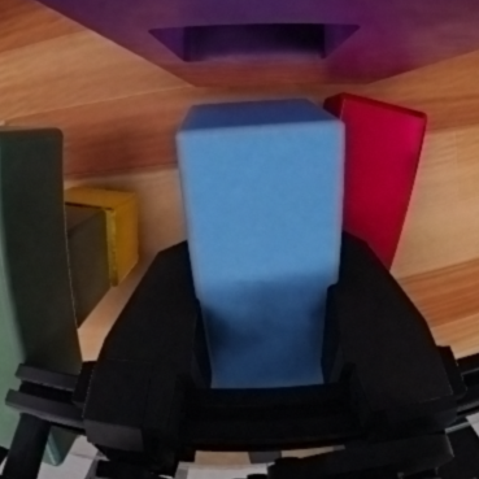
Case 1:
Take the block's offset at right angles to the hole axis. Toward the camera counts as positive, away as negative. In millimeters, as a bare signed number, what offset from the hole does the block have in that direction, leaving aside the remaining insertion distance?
-10.8
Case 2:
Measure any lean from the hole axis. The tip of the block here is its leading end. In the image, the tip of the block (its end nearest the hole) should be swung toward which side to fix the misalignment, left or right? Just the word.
right
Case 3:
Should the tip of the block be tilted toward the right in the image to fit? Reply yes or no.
yes
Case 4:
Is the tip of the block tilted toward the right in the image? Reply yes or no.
no
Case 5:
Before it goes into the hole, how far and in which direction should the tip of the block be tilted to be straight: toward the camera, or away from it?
11.5° away from the camera
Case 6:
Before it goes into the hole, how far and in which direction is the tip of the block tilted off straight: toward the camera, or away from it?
11.5° toward the camera
